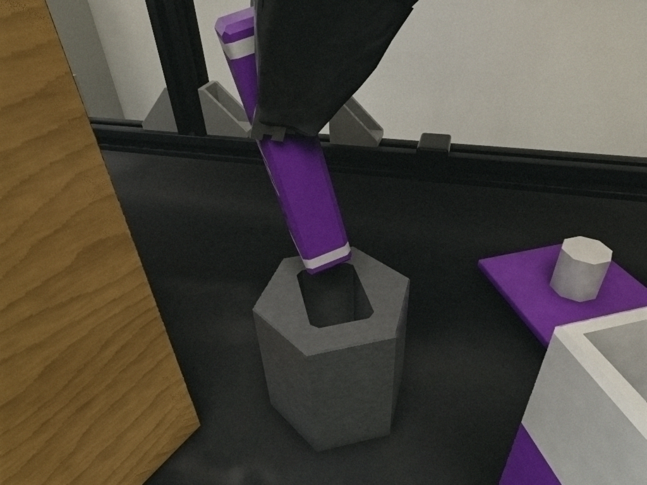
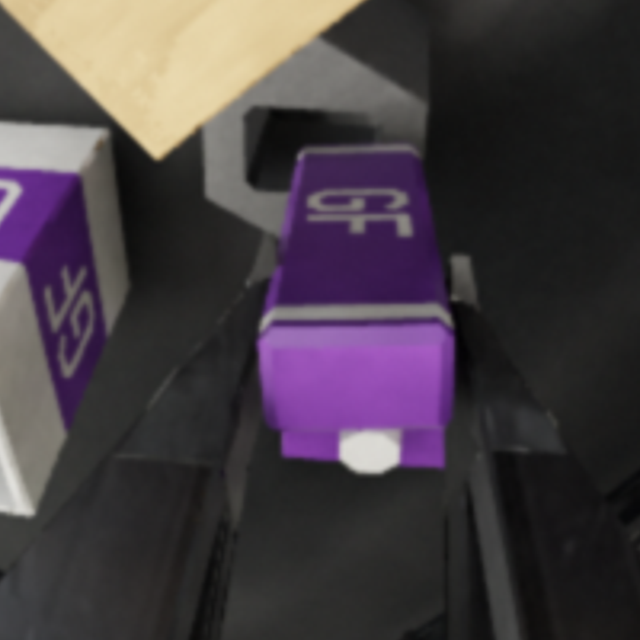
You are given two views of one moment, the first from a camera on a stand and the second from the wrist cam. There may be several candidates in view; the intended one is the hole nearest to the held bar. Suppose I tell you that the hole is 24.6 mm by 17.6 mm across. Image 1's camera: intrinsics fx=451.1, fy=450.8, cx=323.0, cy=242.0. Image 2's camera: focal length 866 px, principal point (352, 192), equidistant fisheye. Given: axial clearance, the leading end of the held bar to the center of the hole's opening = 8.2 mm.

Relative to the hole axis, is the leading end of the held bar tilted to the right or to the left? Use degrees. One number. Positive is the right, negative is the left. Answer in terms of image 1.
12
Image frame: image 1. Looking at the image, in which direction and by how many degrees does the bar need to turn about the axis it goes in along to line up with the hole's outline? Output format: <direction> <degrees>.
clockwise 5
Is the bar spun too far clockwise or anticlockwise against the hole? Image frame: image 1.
anticlockwise
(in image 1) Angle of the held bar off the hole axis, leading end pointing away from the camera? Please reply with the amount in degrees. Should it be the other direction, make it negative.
-1
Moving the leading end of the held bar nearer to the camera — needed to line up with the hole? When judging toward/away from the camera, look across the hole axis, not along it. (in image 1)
Yes
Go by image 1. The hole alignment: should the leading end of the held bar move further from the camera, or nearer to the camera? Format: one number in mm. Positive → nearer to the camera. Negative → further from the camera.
8.8
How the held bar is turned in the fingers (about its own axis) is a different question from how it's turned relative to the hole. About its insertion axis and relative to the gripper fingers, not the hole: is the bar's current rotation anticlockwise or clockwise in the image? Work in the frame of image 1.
anticlockwise
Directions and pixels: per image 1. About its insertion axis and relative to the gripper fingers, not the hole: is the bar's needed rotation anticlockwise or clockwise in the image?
clockwise
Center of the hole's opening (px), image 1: (333, 292)
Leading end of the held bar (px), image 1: (322, 251)
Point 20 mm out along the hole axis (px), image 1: (330, 234)
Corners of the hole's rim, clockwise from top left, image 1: (295, 271), (351, 261), (376, 316), (311, 329)
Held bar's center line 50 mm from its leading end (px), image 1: (266, 80)
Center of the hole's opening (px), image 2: (311, 153)
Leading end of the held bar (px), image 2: (359, 177)
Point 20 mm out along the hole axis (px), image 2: (297, 215)
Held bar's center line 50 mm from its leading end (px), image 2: (357, 321)
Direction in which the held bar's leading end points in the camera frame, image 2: [0.01, -0.35, 0.94]
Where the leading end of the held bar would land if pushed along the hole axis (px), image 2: (362, 153)
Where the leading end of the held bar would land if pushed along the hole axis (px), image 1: (323, 273)
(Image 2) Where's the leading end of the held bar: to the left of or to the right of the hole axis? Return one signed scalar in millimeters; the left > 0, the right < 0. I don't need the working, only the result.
-8.9
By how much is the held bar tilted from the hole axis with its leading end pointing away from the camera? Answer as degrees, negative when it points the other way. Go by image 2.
12
